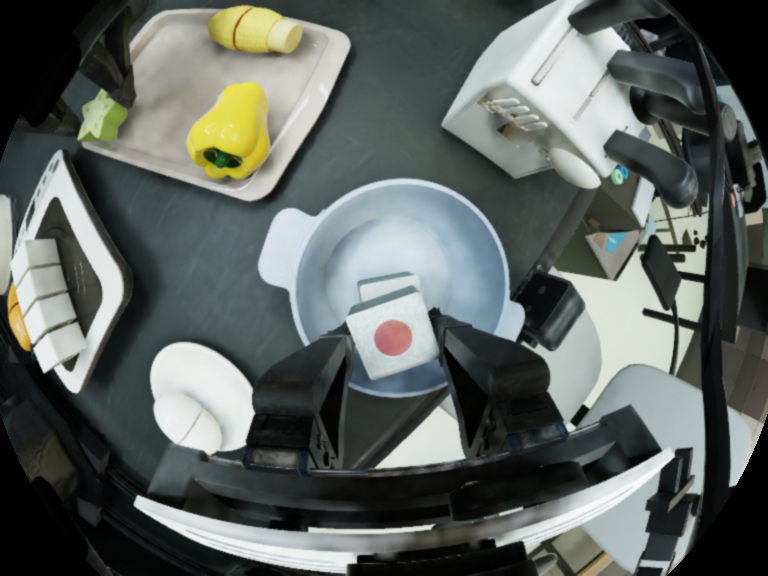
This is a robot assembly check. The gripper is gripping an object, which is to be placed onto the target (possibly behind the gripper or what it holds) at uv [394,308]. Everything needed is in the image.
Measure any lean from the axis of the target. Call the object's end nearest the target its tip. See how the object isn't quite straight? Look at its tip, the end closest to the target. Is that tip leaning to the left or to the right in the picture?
Right

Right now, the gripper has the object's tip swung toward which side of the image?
Right

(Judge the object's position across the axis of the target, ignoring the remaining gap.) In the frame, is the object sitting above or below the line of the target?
Below

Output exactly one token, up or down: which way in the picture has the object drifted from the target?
down

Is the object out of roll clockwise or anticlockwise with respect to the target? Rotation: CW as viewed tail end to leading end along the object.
anticlockwise

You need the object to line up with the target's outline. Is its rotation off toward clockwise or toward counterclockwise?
It's off toward counterclockwise.

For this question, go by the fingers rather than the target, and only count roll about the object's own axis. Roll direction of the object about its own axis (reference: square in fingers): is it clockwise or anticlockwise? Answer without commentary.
anticlockwise

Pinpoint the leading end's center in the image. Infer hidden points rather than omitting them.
(392, 325)

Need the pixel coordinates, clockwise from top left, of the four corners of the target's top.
(358, 285), (418, 273), (426, 329), (369, 342)

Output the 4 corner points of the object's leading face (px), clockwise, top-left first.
(349, 306), (414, 283), (433, 342), (371, 363)

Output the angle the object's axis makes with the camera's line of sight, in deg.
17°

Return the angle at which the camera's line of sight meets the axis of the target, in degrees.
18°

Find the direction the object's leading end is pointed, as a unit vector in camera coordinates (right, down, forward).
[-0.02, -0.16, 0.99]

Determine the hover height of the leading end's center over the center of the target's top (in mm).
16.9 mm

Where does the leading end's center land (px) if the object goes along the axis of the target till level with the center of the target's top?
(386, 317)

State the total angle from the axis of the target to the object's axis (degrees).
9°
